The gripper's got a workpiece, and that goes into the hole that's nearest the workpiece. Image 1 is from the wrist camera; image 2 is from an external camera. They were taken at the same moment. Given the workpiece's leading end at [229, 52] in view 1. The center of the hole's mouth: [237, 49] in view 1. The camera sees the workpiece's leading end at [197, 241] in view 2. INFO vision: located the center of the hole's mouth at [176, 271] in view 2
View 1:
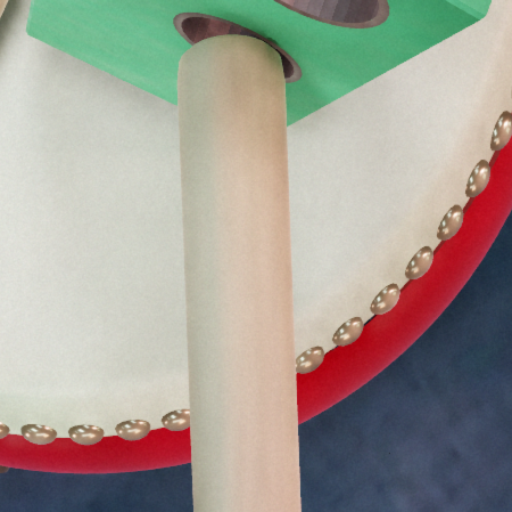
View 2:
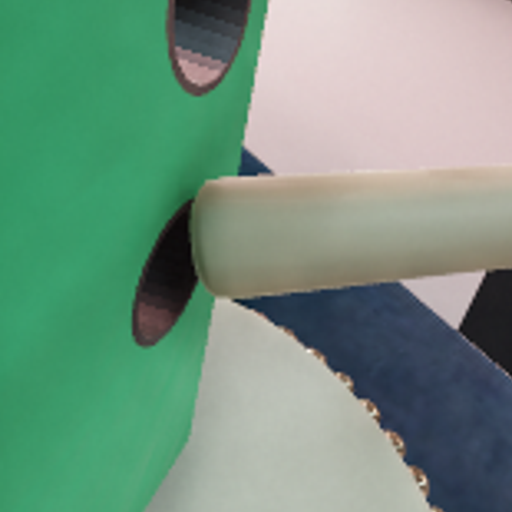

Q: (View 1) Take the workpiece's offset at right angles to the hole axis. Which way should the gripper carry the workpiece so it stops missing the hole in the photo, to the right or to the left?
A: It should carry it to the right.
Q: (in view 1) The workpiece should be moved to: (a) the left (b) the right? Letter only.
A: b
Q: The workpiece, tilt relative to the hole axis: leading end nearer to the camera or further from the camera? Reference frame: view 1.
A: Further
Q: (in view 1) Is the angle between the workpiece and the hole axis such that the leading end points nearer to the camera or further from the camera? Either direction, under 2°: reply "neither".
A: Further
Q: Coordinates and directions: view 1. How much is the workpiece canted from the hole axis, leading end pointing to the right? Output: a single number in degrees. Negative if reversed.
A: -21
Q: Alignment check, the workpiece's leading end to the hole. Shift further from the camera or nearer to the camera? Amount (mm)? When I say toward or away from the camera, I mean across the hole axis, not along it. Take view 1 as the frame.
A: 7.0 mm further
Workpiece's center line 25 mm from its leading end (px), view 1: [236, 216]
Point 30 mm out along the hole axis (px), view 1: [174, 233]
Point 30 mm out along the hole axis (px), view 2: [379, 329]
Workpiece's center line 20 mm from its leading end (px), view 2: [346, 229]
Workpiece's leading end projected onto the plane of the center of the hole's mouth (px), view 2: [175, 234]
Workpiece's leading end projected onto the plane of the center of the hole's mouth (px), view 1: [236, 32]
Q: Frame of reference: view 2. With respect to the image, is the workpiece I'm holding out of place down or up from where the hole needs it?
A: up
